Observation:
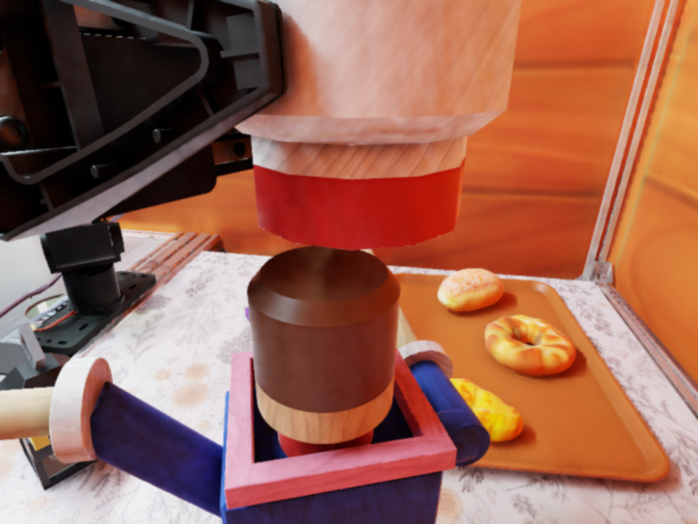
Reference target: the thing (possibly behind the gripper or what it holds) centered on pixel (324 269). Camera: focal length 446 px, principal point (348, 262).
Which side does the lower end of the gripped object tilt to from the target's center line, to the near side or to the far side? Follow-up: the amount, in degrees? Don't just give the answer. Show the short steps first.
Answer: If it were straight, the gripped object would be seen about 71° from end-on
It's seen about 73° from end-on
Its top leans 73 - 71 = 2° to the far side, so its lower end points to the near side
Answer: Near side, 2°
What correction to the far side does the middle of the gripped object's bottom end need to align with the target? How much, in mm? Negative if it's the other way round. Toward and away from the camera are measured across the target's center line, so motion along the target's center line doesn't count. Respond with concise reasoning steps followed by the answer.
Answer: Lower end at (357, 212), target at (324, 269)
Gap along the axis ≈ 17.3 mm
Pushed straight on, it lands at (355, 266)
Its miss has a component of 3.4 px to the far side
Scale that way ≈ 1.45 px/mm
Offset = 3.4 / 1.45 = 2.3 mm
Answer: -2.3
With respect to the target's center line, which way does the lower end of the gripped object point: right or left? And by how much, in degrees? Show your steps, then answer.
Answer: Lower end at (357, 212)
50 mm back along its center line: (359, 14)
If it were straight, that would be at (361, 14)
The difference has a component of 2.7 px left
At about 4.14 px/mm, that's 2.7 / 4.14 = 0.7 mm
Its top leans asin(0.7 / 50) = 1° that way, so its lower end points right
Answer: Right, 1°
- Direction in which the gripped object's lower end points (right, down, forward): [0.00, 0.92, 0.40]
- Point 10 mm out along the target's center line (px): (324, 238)
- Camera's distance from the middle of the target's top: 13.4 cm
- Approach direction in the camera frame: [-0.02, 0.91, 0.42]
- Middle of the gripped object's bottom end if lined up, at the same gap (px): (323, 215)
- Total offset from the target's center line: 9.8 mm
